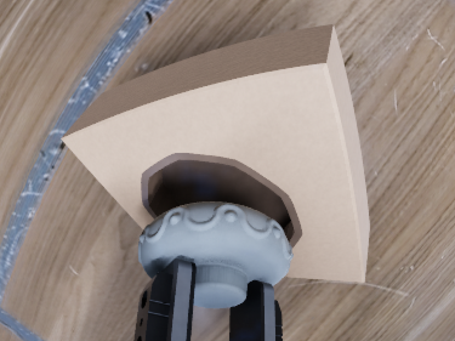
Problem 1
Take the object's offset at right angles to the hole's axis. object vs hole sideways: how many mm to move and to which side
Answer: 3 mm, left
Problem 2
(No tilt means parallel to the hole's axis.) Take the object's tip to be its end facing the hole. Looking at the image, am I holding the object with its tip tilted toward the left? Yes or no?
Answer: Yes
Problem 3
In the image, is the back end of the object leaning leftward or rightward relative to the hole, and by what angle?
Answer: Rightward, 16°
